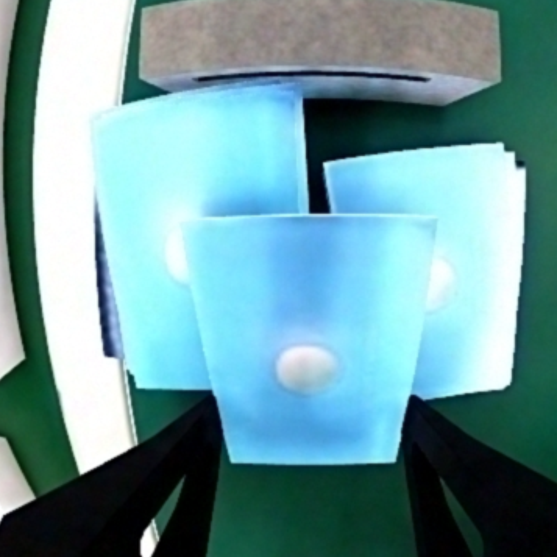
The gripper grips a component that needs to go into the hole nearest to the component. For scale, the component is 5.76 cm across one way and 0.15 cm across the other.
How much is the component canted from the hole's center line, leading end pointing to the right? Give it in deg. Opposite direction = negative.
-1
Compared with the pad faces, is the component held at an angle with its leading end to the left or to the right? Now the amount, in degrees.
Left, 1°
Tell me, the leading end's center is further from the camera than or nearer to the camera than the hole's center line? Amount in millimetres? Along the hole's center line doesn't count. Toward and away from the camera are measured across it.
Nearer, 18 mm
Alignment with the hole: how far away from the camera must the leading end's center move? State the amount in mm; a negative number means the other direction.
18
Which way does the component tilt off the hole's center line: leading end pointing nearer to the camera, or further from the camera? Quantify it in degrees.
Nearer, 11°
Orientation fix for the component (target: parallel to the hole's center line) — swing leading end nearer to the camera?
No
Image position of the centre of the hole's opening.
[311, 73]
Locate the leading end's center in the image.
[307, 214]
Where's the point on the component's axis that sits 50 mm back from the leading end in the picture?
[311, 387]
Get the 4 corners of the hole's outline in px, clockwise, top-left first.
[190, 78], [432, 78], [427, 82], [196, 82]
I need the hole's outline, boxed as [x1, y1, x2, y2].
[190, 78, 432, 82]
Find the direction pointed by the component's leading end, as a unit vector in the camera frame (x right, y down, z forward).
[-0.02, -0.84, -0.55]
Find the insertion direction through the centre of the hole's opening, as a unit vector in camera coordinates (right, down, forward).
[0.00, -0.92, -0.38]
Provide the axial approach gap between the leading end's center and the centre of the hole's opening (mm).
35 mm
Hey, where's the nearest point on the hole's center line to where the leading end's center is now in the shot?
[310, 206]
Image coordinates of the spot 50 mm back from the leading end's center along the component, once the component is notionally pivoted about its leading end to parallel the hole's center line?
[307, 409]
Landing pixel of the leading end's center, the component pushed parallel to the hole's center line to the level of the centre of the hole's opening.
[308, 54]
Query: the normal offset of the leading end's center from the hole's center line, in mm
18 mm
